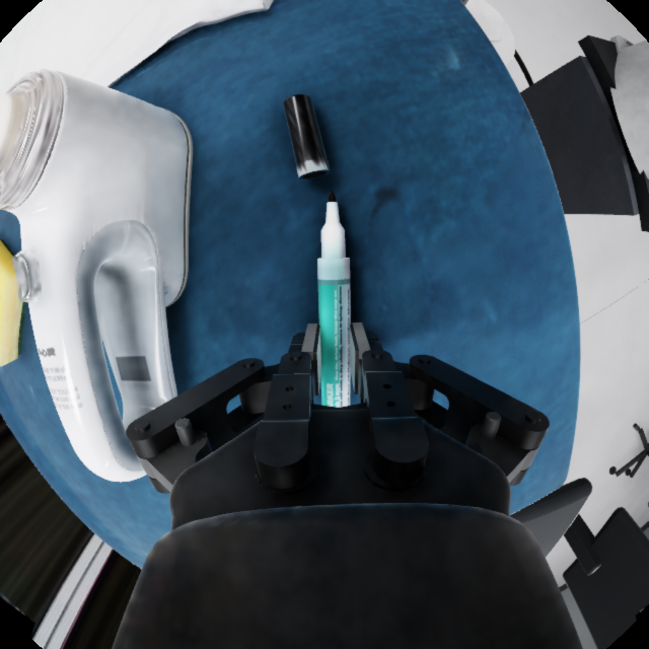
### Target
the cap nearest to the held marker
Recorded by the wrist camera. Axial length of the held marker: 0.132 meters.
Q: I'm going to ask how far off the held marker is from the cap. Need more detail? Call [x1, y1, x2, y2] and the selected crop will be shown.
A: [260, 140, 380, 260]
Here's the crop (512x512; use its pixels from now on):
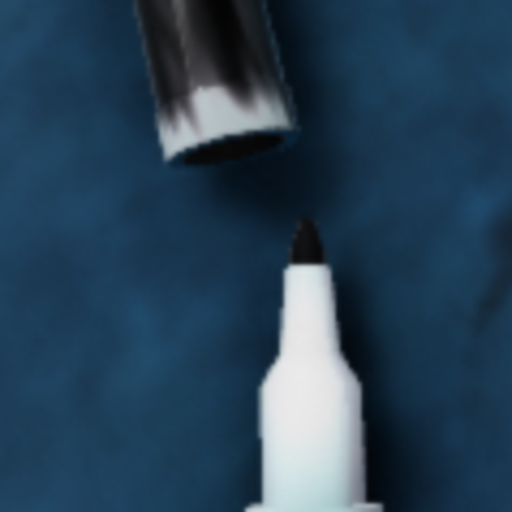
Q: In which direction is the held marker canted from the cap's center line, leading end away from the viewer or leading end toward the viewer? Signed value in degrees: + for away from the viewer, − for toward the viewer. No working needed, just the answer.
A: 3
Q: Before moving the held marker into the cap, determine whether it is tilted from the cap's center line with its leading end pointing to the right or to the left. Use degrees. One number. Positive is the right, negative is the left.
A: 11
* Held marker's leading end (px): (306, 218)
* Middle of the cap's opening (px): (233, 149)
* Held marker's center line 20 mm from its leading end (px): (310, 386)
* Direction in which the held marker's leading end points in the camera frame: [-0.03, -0.97, -0.25]
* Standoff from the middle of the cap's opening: 1.0 cm
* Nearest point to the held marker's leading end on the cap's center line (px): (251, 230)
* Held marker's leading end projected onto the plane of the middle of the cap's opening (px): (288, 138)
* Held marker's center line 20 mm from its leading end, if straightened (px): (342, 383)
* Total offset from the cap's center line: 0.7 cm
